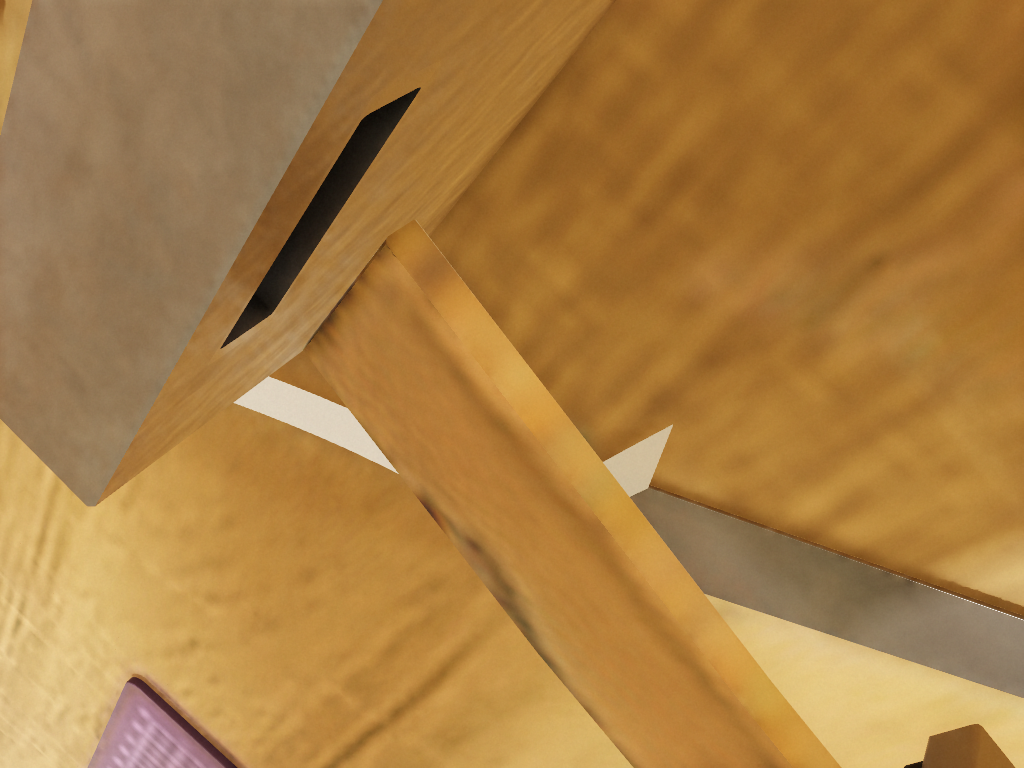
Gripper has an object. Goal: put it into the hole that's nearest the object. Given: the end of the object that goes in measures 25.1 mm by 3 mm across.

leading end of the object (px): (349, 289)
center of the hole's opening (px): (310, 232)
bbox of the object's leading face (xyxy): [300, 212, 412, 349]
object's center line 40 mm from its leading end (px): (665, 688)
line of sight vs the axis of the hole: 77.4 degrees
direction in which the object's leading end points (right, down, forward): [-0.62, -0.78, -0.03]
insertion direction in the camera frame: [-0.70, -0.72, -0.03]
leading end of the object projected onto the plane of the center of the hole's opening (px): (308, 248)
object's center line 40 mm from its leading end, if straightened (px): (704, 654)

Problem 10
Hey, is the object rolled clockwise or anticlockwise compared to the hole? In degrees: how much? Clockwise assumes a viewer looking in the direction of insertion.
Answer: anticlockwise, 15.7 degrees

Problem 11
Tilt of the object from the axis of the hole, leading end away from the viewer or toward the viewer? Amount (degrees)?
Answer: toward, 0.5 degrees

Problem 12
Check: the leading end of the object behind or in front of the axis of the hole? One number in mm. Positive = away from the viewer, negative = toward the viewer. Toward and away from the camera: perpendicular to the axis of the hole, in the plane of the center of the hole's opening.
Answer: 3.8

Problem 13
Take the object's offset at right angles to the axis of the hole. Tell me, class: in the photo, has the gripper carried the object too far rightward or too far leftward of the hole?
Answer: It has carried it too far leftward.

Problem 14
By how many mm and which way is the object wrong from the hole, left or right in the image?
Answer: 0.9 mm left

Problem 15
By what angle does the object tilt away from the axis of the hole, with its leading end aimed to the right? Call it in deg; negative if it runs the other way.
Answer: 5.9

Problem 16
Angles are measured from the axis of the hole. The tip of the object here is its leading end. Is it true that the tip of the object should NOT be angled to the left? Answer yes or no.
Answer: no
